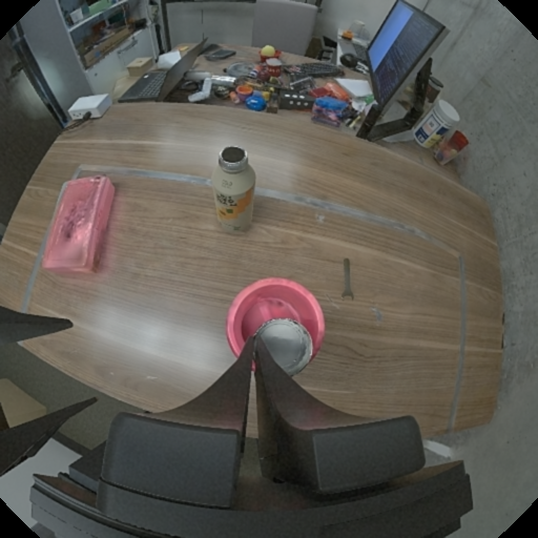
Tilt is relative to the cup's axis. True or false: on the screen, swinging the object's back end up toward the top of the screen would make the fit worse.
False

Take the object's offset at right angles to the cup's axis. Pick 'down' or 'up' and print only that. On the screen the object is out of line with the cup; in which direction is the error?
down

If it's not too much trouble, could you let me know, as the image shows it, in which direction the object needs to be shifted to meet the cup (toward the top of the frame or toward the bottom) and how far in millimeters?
Toward the top of the frame, 13 mm

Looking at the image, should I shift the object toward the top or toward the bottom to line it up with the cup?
Shift it toward the top of the image.
